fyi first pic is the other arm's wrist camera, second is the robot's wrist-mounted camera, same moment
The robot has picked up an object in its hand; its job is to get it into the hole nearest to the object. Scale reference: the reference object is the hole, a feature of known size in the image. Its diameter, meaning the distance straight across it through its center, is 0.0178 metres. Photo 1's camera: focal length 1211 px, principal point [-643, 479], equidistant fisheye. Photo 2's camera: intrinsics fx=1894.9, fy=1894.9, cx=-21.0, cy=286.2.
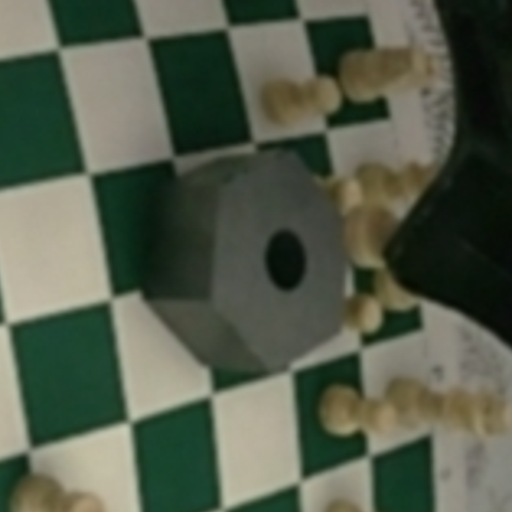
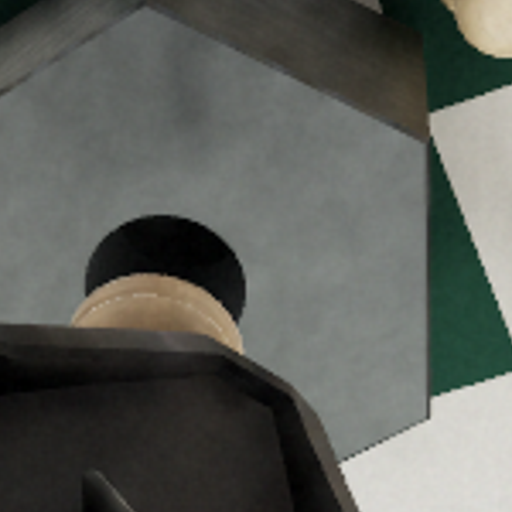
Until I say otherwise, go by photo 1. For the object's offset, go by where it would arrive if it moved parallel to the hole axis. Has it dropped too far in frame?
No
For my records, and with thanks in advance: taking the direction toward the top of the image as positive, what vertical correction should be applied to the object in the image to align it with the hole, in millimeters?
-6.7 mm
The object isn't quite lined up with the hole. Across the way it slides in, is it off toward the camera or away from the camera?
away
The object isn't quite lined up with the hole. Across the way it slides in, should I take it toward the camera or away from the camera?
toward
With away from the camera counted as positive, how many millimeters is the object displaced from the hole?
3.7 mm
